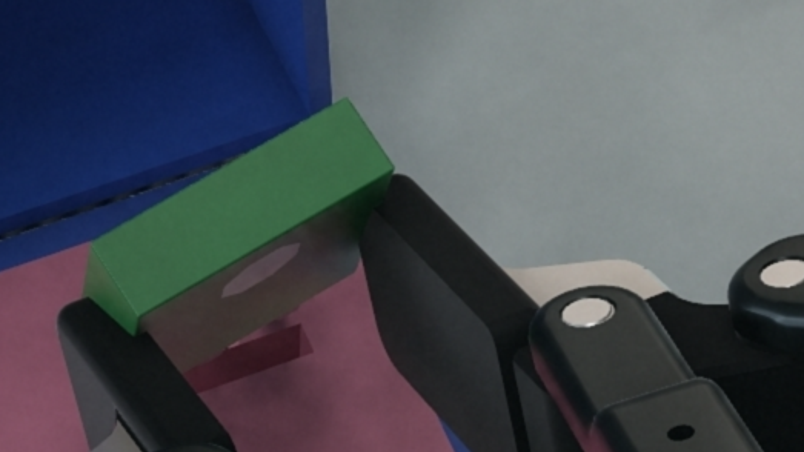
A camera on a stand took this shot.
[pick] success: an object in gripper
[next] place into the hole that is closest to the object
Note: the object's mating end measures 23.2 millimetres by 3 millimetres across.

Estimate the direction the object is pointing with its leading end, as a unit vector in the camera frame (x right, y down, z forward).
[-0.20, 0.31, 0.93]
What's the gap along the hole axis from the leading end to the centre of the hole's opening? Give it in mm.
0.5 mm
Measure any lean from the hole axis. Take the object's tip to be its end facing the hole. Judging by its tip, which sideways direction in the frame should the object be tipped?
Right
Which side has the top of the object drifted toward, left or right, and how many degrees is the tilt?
Right, 5°
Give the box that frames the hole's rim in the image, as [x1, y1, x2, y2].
[95, 327, 309, 423]
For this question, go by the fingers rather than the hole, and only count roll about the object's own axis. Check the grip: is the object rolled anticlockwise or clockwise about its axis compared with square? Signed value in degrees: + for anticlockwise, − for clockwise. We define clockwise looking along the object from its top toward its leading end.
+9
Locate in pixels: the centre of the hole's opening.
x=204, y=374
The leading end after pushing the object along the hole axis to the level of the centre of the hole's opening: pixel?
x=202, y=361
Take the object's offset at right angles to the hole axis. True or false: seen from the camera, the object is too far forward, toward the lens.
False
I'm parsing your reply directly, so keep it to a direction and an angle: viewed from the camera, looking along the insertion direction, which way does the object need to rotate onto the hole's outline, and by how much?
clockwise 11°
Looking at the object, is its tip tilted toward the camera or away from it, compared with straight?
away
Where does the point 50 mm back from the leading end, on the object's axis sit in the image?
x=241, y=217
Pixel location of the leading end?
x=202, y=358
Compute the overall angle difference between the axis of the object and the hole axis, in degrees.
12 degrees
